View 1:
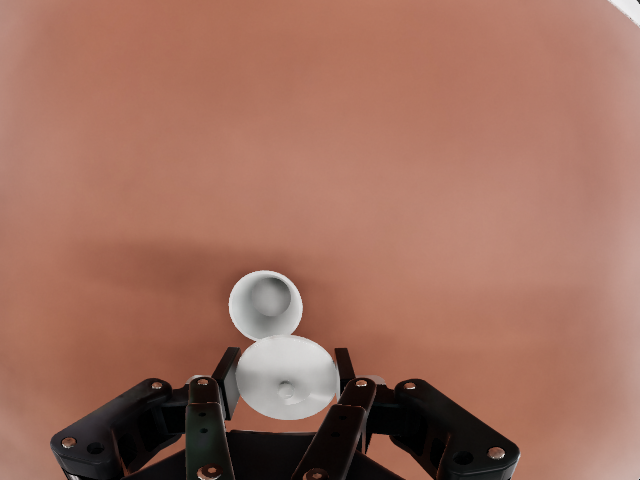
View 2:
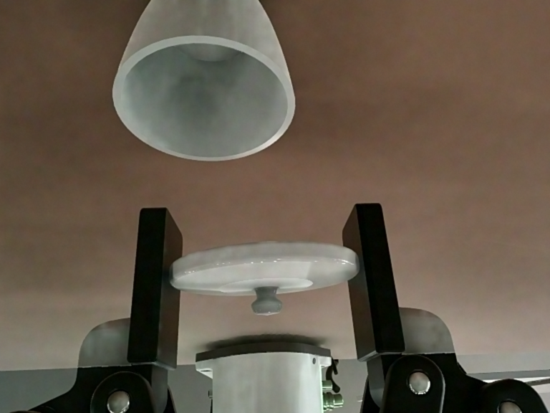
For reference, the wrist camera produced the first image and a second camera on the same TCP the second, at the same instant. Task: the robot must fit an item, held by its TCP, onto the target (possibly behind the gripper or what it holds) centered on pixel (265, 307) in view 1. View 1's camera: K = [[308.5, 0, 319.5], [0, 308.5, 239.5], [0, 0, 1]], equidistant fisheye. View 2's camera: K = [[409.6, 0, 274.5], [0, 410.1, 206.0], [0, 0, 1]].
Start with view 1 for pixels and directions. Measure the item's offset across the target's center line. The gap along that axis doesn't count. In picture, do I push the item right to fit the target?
No
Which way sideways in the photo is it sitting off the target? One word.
right
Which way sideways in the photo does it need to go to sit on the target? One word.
left
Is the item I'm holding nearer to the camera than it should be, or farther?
It's farther than it should be.
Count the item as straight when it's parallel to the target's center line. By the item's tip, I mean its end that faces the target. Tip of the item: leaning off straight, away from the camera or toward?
Toward
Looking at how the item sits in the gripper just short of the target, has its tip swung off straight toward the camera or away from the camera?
Its tip has swung 8° toward the camera.
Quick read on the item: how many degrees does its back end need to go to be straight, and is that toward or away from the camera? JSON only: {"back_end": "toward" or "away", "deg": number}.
{"back_end": "toward", "deg": 8}
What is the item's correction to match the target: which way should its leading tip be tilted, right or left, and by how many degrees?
Right, 3 degrees
